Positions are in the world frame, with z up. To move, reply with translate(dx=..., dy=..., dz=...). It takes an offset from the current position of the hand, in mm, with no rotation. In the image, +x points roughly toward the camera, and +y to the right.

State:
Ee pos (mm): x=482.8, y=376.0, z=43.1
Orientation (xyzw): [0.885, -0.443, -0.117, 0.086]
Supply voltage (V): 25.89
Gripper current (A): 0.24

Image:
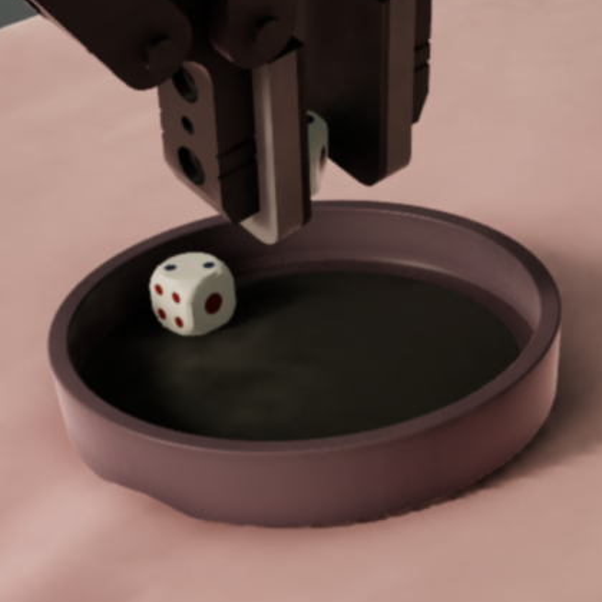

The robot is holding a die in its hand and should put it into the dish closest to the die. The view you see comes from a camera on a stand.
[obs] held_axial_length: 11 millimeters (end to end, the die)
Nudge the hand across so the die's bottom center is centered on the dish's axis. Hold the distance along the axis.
translate(dx=0.8, dy=0.3, dz=0.0)

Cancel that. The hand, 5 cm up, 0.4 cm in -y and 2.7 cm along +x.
translate(dx=27.0, dy=-4.0, dz=50.0)
